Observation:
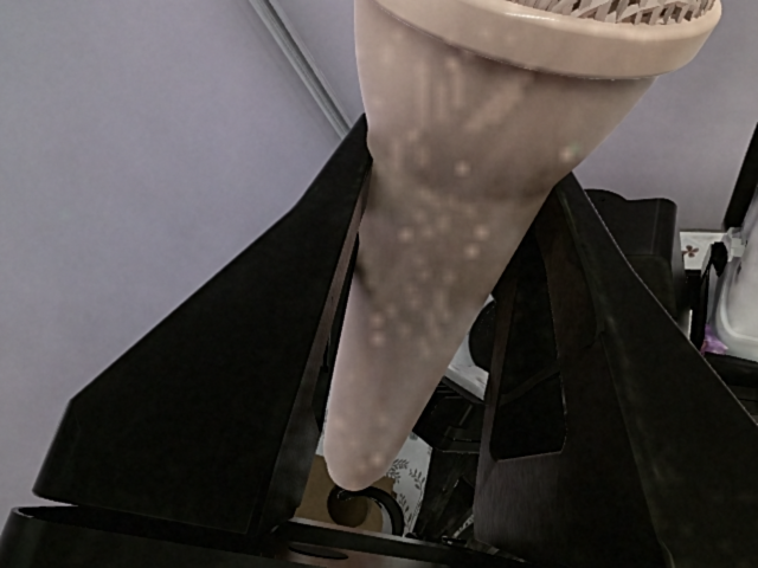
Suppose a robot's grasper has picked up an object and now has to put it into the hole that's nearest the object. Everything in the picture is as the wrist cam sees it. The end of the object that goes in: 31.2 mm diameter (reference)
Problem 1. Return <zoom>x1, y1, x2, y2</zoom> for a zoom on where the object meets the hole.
<zoom>190, 298, 460, 568</zoom>
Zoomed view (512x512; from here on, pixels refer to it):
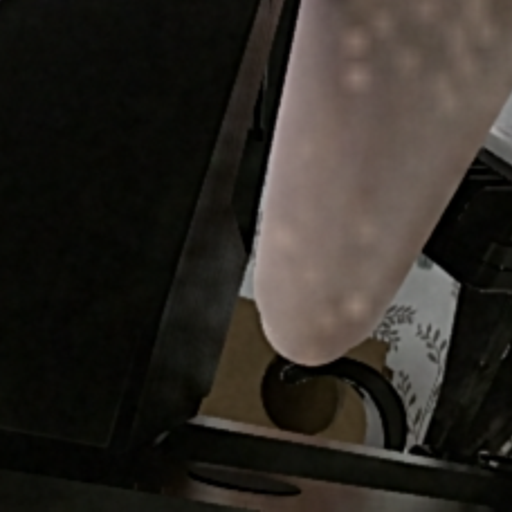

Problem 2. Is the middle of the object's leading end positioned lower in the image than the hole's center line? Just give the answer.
yes

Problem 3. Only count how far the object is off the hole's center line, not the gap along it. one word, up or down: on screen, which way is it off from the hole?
down

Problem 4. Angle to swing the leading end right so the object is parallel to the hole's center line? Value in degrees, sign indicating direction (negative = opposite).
0

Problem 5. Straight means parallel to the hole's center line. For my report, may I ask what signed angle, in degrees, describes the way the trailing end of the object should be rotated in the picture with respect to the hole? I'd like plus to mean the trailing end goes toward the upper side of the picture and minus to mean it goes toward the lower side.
-6°
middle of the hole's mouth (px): x=303, y=388
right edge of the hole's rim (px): x=345, y=389
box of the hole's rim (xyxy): [261, 343, 345, 436]
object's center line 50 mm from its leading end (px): x=340, y=230
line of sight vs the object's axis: 19°
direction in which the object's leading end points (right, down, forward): [-0.16, 0.62, 0.77]

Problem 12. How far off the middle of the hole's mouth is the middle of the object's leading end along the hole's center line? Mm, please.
Hard to tell from nearly end-on: roughly 159 to 203 mm. A side view would settle it.
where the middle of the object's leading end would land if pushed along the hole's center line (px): x=262, y=412
